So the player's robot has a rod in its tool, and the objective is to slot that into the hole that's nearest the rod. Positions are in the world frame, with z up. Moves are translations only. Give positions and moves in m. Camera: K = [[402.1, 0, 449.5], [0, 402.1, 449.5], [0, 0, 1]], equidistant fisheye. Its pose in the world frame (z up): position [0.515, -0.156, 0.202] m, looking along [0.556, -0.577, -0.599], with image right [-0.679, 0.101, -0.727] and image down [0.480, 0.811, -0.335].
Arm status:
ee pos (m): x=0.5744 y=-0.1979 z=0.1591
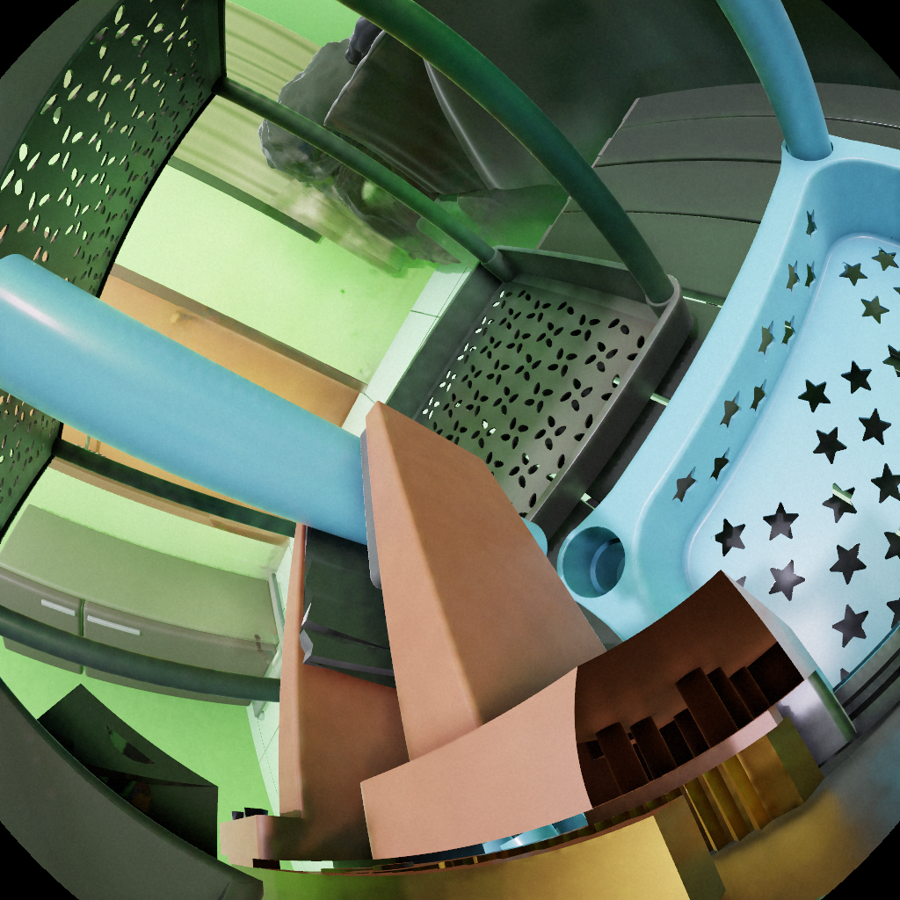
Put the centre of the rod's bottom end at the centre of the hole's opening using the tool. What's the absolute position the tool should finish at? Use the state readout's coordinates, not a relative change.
x=0.5609 y=-0.1922 z=0.1472
